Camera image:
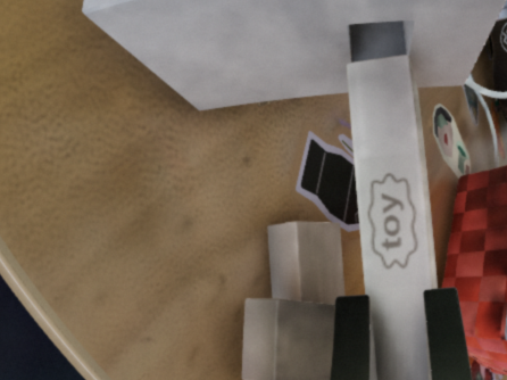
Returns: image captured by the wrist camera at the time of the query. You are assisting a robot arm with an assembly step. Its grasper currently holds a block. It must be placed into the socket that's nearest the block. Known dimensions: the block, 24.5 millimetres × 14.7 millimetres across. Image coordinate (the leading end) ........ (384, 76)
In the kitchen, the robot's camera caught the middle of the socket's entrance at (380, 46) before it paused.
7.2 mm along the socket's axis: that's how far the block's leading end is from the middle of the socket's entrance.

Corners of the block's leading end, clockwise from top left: (345, 62), (408, 52), (417, 88), (365, 95)
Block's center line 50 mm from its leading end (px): (403, 276)
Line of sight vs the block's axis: 68°
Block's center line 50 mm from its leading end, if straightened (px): (402, 277)
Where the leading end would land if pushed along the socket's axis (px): (382, 51)

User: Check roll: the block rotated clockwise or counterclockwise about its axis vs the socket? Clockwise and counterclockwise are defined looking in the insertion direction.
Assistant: Counterclockwise

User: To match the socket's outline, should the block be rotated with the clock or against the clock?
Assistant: with

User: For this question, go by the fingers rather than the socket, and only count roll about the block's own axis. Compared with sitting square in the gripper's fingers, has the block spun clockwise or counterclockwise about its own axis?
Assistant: Counterclockwise

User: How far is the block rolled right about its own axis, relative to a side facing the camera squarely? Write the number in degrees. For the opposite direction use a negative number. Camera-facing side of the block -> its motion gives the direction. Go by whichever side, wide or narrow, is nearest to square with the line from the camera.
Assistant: -6

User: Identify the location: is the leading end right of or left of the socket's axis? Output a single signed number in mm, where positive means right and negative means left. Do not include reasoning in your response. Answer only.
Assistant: 0.4

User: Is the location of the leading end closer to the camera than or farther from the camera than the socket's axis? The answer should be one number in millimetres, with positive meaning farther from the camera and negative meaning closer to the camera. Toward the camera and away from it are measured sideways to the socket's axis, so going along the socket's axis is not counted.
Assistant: 3.1

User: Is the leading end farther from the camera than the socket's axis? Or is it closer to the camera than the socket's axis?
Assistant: Farther
